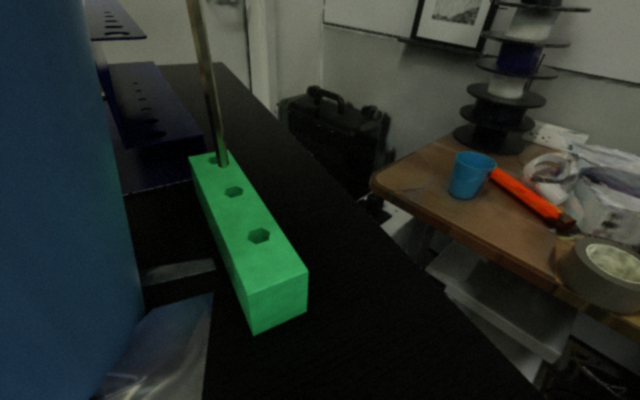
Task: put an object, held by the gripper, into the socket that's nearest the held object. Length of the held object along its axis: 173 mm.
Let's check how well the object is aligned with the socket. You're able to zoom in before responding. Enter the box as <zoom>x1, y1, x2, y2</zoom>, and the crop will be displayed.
<zoom>140, 60, 290, 210</zoom>
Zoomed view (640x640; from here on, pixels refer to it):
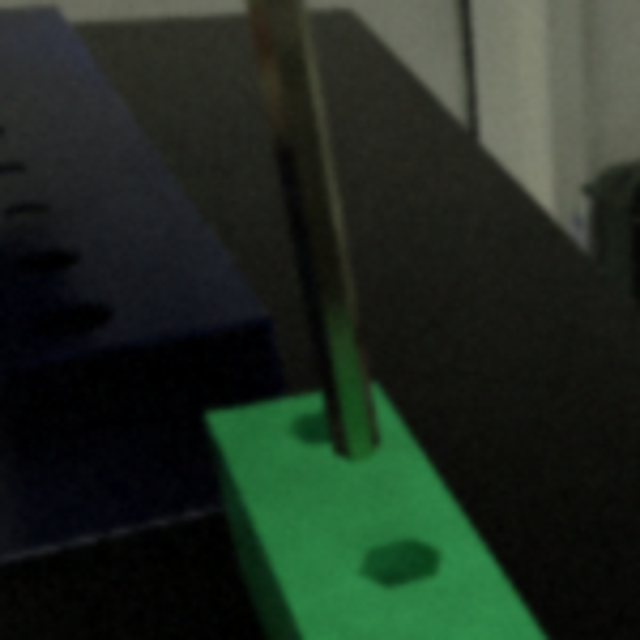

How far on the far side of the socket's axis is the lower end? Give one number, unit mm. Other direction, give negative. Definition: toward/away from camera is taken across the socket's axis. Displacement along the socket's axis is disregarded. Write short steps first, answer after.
Lower end at (357, 454), socket at (400, 562)
Gap along the axis ≈ 15.1 mm
Pushed straight in, it lands at (377, 577)
Its miss has a component of 11.5 px closer to the camera
Scale that way ≈ 5.34 px/mm
Offset = 11.5 / 5.34 = 2.2 mm
Answer: -2.2

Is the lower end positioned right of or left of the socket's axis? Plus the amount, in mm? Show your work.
Lower end at (357, 454), socket at (400, 562)
Gap along the axis ≈ 15.1 mm
Pushed straight in, it lands at (377, 577)
Its miss has a component of 25.7 px left
Scale that way ≈ 9.72 px/mm
Offset = 25.7 / 9.72 = 2.6 mm
Answer: left, 2.6 mm

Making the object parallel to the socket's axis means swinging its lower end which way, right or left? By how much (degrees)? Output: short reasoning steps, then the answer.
Lower end at (357, 454)
30 mm back along its center line: (319, 147)
If it were straight, that would be at (309, 149)
The difference has a component of 10.4 px right
At about 12.27 px/mm, that's 10.4 / 12.27 = 0.8 mm
Its top leans asin(0.8 / 30) = 2° that way, so its lower end points left
Answer: right, 2°
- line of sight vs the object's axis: 61°
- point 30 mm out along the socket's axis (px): (363, 302)
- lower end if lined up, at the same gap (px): (383, 440)
